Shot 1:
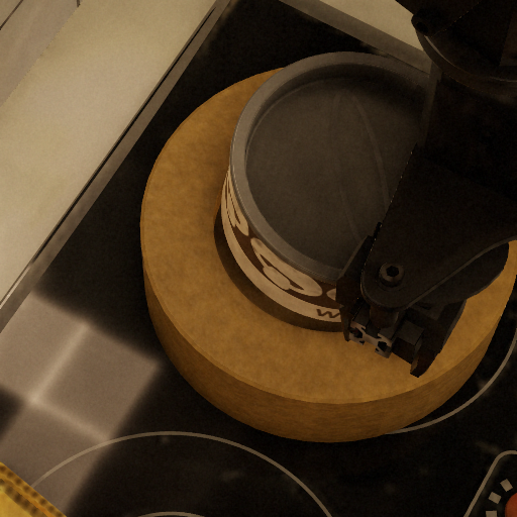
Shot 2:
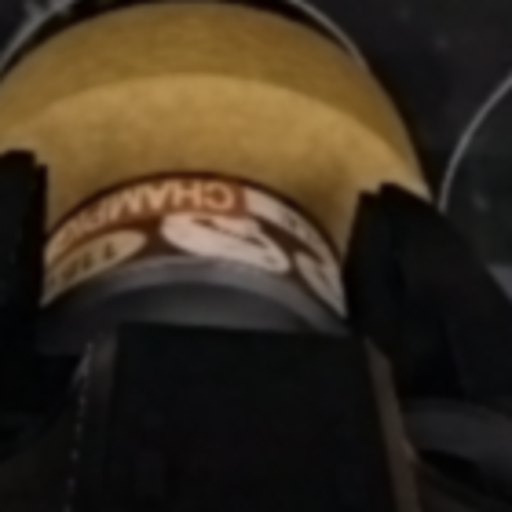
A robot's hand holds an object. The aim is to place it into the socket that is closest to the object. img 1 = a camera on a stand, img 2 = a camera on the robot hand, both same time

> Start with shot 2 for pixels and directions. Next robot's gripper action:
Tilt the object's back end 7° away from the camera, pivoting on its leading end. Shift the object 0.7 mm right and 0.9 mm away from the camera. Then guide it straight in.
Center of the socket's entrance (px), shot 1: [331, 223]
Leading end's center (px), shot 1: [336, 213]
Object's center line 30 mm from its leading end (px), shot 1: [358, 166]
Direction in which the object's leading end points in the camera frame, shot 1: [-0.14, 0.37, 0.92]
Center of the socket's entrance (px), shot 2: [189, 300]
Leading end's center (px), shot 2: [185, 317]
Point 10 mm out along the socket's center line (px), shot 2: [189, 335]
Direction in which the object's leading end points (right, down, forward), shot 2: [-0.02, -0.44, 0.90]
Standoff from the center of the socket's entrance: 5.8 mm
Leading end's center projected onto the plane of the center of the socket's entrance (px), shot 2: [185, 297]
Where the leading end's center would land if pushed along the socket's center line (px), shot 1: [335, 222]
